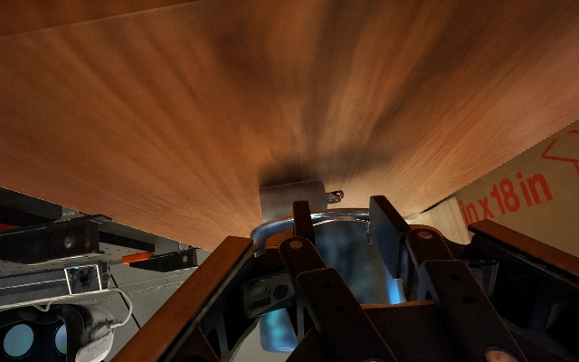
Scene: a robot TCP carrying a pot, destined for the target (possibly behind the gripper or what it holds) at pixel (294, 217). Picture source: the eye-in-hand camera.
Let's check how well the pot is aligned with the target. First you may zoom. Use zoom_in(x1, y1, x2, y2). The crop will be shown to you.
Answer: zoom_in(190, 100, 420, 330)
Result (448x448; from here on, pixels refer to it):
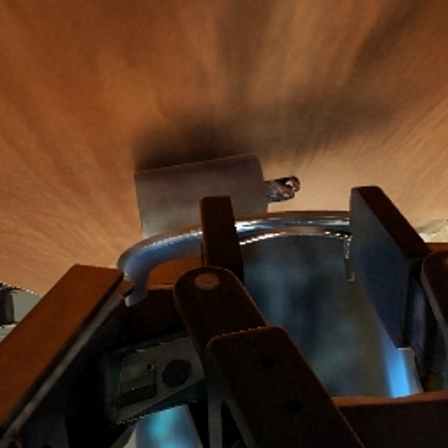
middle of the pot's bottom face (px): (260, 252)
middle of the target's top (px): (204, 229)
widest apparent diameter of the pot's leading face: 294 px
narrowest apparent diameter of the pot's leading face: 69 px
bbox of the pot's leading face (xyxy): [116, 208, 408, 283]
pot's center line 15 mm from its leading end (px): (265, 297)
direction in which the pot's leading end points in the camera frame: [-0.08, -0.93, 0.37]
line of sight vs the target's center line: 80°
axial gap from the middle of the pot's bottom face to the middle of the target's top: 16.6 mm
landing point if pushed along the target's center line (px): (250, 205)

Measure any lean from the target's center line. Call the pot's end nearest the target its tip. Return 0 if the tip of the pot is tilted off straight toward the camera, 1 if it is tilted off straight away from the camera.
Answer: 1

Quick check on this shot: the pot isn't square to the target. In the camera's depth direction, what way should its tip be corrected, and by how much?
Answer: Toward the camera, 6°

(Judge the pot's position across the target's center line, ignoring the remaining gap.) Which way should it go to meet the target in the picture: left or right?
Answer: Left

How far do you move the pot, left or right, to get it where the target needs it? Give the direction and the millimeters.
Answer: 18.2 mm left

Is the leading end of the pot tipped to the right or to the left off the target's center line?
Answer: right

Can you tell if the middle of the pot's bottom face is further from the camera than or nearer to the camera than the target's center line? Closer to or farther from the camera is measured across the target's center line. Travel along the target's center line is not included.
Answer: nearer
